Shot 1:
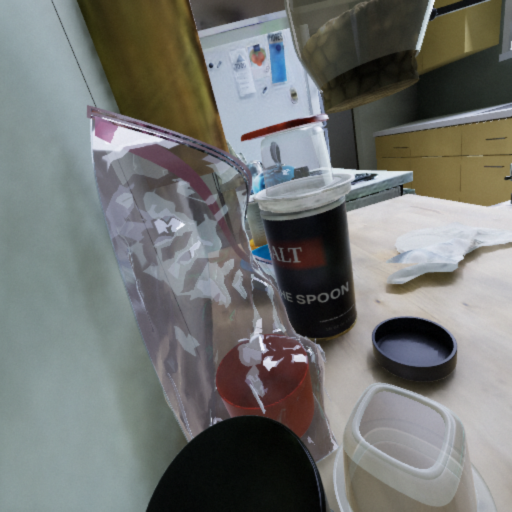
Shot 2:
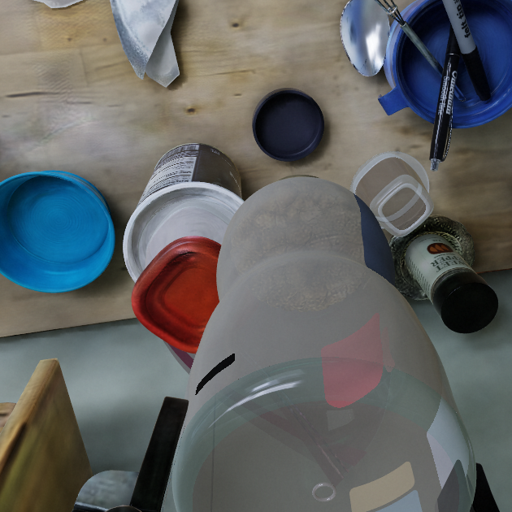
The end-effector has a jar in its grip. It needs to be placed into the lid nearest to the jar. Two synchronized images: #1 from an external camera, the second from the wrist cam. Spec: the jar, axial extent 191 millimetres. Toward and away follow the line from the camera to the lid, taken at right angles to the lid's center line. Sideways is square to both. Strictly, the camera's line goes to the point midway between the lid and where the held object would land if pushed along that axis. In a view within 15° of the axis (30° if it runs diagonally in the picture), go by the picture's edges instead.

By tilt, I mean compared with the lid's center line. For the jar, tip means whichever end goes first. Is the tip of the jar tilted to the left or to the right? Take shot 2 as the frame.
The tip is tilted to the right.
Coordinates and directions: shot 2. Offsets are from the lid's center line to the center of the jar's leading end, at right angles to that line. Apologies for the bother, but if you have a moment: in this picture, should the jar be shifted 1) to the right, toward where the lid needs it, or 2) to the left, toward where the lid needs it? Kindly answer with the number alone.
1
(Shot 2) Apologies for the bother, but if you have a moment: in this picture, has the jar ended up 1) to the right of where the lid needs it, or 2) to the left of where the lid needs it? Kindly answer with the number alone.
2
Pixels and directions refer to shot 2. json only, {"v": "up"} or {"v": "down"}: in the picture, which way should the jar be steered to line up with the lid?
{"v": "up"}
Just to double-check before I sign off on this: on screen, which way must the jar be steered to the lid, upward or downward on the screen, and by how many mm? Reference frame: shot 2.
Upward, 14 mm
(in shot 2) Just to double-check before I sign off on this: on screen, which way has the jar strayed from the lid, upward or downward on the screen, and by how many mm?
Downward, 14 mm
